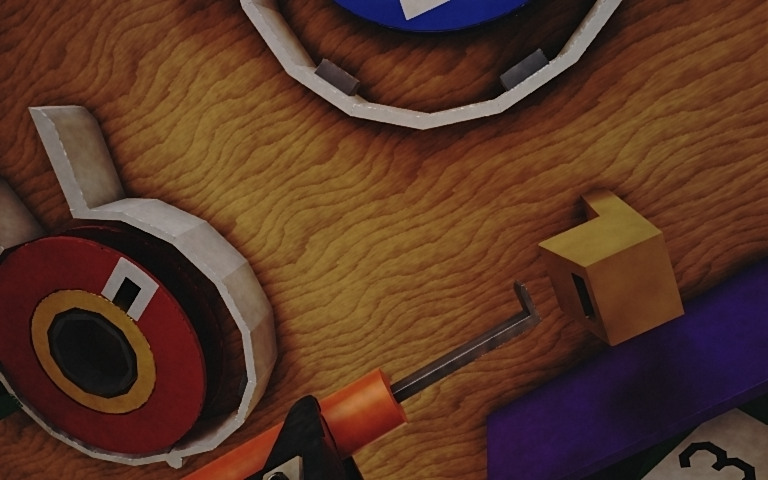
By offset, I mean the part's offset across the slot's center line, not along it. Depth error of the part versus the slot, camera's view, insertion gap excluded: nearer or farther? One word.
farther

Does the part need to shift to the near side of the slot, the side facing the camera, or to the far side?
near

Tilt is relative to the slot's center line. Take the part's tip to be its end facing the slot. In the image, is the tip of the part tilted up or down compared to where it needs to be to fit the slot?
up

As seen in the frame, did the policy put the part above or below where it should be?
Above

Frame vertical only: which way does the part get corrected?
Toward the bottom

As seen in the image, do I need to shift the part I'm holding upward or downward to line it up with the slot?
downward
